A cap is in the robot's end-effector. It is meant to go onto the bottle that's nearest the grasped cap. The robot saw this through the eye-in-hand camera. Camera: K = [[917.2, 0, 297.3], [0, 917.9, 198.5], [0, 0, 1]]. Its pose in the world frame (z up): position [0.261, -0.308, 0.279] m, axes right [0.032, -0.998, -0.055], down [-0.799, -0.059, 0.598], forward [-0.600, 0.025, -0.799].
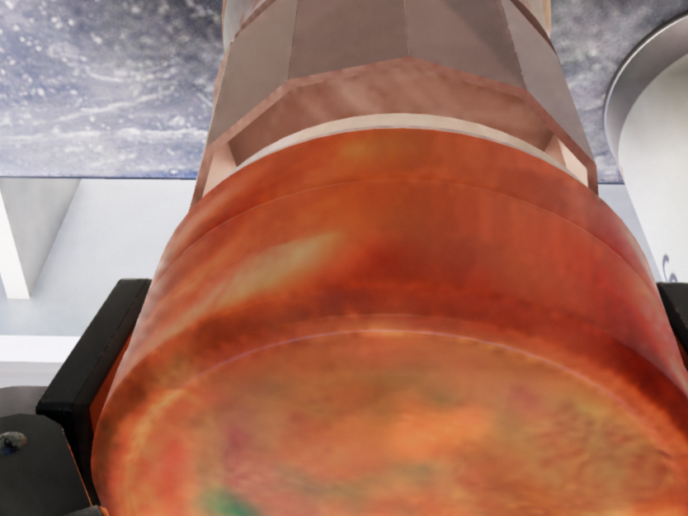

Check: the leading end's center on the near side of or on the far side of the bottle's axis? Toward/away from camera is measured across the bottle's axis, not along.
Far side
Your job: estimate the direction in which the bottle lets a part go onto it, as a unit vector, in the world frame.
[0.00, 0.00, -1.00]
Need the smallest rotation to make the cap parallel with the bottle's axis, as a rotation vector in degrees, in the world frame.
[2, 0, 0]
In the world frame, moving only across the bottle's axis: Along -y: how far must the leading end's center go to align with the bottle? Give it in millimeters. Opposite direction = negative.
-1.0
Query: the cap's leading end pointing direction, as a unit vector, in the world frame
[0.01, -0.04, -1.00]
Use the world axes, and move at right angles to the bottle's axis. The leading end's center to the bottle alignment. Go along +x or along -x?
+x
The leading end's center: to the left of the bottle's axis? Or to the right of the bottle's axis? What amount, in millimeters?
0.6 mm right
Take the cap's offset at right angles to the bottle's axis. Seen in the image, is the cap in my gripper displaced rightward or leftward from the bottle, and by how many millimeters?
Rightward, 0.6 mm
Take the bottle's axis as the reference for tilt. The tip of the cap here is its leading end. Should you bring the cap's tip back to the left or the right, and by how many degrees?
The left, 2.3°
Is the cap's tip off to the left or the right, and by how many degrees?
The right, 2.3°
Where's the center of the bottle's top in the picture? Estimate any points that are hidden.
x=391, y=244
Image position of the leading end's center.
x=398, y=302
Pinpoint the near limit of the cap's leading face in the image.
x=389, y=110
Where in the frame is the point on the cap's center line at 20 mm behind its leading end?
x=396, y=407
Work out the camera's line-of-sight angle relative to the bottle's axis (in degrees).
39.6
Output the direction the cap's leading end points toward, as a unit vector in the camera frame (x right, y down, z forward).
[0.09, -0.60, 0.79]
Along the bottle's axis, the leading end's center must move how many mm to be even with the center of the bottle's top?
10.0 mm
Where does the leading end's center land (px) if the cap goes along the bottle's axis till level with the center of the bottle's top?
x=396, y=258
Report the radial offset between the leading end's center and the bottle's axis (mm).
3.0
